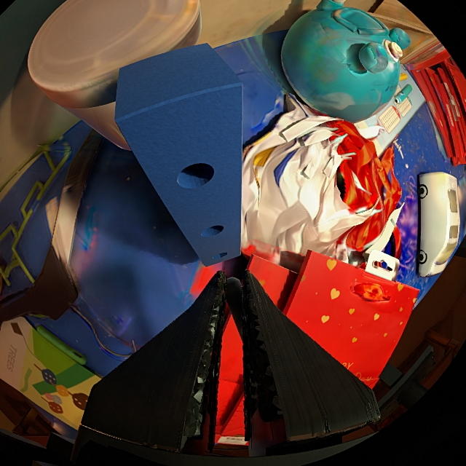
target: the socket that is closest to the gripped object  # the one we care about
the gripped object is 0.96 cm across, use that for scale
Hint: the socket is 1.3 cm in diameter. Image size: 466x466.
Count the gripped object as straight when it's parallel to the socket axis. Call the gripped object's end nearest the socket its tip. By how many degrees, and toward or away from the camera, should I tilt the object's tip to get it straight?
15 degrees, away from the camera.

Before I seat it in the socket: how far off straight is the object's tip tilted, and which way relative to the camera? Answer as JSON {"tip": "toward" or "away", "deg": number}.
{"tip": "toward", "deg": 15}

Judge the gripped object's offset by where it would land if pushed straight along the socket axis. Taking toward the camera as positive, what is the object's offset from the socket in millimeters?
4.3 mm

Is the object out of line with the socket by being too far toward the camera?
Yes

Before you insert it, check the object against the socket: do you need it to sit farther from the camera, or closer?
Farther
